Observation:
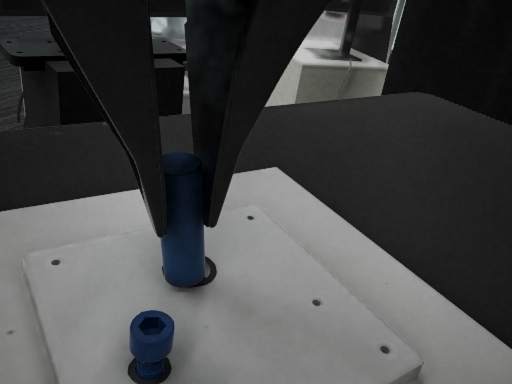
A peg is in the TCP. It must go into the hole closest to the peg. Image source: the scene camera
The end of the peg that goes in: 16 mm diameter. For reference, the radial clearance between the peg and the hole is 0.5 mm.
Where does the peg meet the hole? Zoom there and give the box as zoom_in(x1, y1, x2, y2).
zoom_in(40, 120, 280, 360)
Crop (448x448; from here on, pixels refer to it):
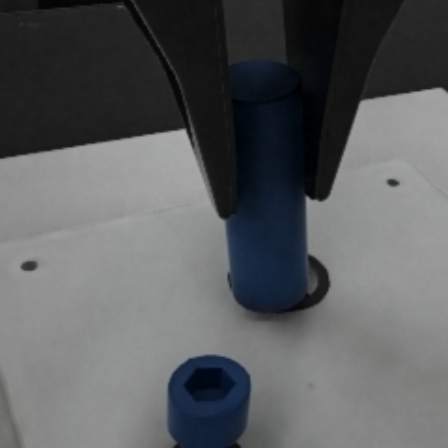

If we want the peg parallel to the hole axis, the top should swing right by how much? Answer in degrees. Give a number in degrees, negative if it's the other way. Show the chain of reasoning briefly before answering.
Leading end at [270, 287]
30 mm back along its center line: [262, 170]
If it were straight, that would be at [281, 167]
The difference has a component of 19.1 px left
At about 5.28 px/mm, that's 19.1 / 5.28 = 3.6 mm
Its top leans asin(3.6 / 30) = 7° that way, so its leading end points right
=> +7

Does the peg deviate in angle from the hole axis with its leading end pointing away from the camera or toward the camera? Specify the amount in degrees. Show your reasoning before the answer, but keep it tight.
If it were straight, the peg would be seen about 50° from end-on
It's seen about 47° from end-on
Its top leans 50 - 47 = 3° toward the camera, so its leading end points away from the camera
=> Away, 3°

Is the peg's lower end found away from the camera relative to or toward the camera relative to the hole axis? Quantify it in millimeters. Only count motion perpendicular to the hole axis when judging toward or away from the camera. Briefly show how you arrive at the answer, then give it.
Leading end at [270, 287], hole at [278, 277]
Gap along the axis ≈ 2.0 mm
Pushed straight in, it lands at [270, 294]
Its miss has a component of 17.6 px toward the camera
Scale that way ≈ 3.08 px/mm
Offset = 17.6 / 3.08 = 5.7 mm
=> Toward, 5.7 mm

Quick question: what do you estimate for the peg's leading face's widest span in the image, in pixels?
77 px

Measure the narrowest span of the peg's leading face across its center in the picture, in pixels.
52 px

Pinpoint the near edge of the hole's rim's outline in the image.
[276, 304]

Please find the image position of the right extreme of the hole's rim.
[318, 280]

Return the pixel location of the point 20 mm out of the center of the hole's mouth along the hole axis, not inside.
[286, 202]

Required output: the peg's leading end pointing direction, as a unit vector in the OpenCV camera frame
[-0.03, 0.84, 0.54]

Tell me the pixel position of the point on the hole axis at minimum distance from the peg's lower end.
[279, 270]

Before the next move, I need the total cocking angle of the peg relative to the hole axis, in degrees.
7°
